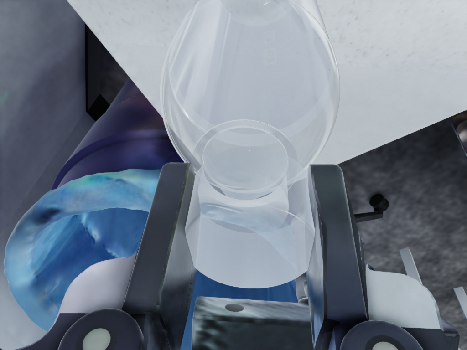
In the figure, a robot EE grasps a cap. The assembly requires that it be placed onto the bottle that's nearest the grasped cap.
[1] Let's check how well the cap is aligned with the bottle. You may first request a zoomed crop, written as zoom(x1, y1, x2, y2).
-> zoom(100, 0, 390, 290)
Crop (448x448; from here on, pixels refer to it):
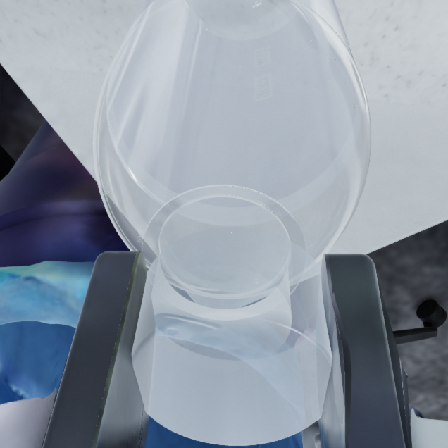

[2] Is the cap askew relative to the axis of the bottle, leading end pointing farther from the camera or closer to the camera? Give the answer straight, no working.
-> Closer

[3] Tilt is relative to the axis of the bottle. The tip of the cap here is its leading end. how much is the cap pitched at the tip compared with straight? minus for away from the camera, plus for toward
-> +3°

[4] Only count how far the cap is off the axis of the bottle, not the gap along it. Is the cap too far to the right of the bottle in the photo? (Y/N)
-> Y

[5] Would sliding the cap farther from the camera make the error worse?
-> No

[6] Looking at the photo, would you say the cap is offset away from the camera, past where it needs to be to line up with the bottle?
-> No
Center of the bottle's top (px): [223, 261]
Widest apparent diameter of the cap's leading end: 185 px
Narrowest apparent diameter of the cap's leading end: 133 px
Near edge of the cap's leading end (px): [239, 226]
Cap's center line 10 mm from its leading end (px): [233, 346]
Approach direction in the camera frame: [0.06, -0.62, 0.78]
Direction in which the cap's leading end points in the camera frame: [0.06, -0.66, 0.75]
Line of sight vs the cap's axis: 44°
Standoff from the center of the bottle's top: 23 mm
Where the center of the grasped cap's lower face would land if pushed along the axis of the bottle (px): [238, 218]
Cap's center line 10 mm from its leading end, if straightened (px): [233, 344]
